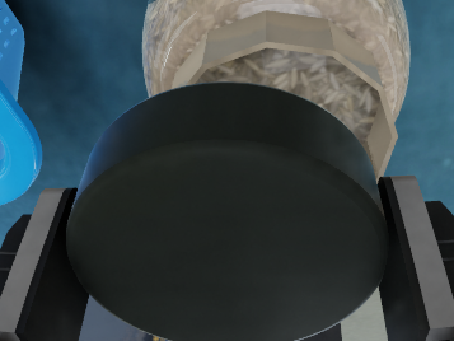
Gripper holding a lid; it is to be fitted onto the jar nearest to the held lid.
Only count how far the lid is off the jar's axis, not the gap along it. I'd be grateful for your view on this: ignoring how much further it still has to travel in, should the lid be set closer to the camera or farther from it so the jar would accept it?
closer
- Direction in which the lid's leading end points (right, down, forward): [0.01, -0.67, 0.75]
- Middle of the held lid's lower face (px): x=229, y=201
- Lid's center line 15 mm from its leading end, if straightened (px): x=226, y=255
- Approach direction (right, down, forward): [0.03, -0.66, 0.75]
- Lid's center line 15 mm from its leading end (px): x=227, y=255
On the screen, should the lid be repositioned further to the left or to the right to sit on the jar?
It should be repositioned further to the right.
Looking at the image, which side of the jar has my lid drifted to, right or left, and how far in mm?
Left, 11.4 mm
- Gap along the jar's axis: 16.9 mm
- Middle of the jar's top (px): x=280, y=146
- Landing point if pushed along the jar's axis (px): x=232, y=151
